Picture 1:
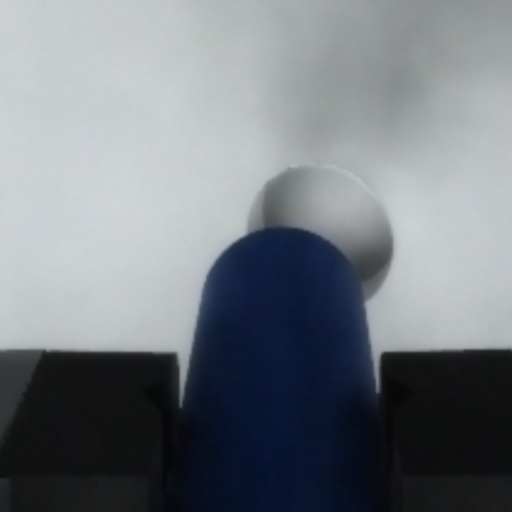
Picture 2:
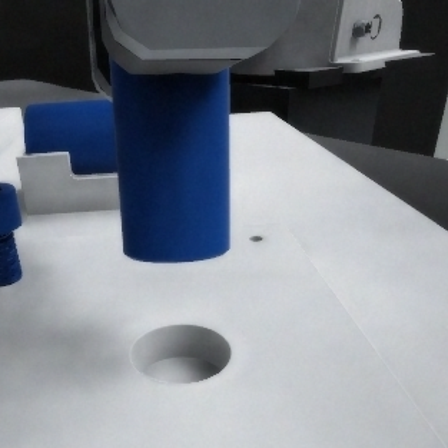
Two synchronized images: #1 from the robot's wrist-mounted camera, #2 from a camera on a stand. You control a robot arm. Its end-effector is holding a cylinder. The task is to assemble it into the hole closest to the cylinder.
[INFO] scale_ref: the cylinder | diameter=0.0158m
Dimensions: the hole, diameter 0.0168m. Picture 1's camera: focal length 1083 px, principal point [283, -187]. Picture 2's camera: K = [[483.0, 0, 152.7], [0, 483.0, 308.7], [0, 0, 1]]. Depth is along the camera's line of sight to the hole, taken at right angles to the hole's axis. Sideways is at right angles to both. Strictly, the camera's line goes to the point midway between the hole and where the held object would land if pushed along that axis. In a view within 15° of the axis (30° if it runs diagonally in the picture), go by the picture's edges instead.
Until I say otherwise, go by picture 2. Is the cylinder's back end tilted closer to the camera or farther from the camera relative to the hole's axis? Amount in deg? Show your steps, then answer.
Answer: If it were straight, the cylinder would be seen about 66° from end-on
It's seen about 79° from end-on
Its back end leans 79 - 66 = 13° farther from the camera, so its leading end points closer to the camera
Final answer: Farther, 13°
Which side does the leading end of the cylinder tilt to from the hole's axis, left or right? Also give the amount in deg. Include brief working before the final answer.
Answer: Leading end at [176, 252]
20 mm back along its center line: [170, 107]
If it were straight, that would be at [171, 108]
The difference has a component of 0.1 px left
At about 7.57 px/mm, that's 0.1 / 7.57 = 0.0 mm
Its back end leans asin(0.0 / 20) = 0° that way
Final answer: 0°
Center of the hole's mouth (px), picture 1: [318, 239]
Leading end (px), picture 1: [282, 306]
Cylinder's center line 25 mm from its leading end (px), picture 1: [279, 465]
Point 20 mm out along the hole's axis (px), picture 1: [277, 314]
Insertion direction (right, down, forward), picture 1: [0.23, 0.03, 0.97]
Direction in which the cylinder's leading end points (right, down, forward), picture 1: [0.01, -0.01, 1.00]
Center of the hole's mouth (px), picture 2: [180, 350]
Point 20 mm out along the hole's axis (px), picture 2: [176, 240]
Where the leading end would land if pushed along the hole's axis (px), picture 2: [180, 350]
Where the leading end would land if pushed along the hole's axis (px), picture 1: [318, 239]
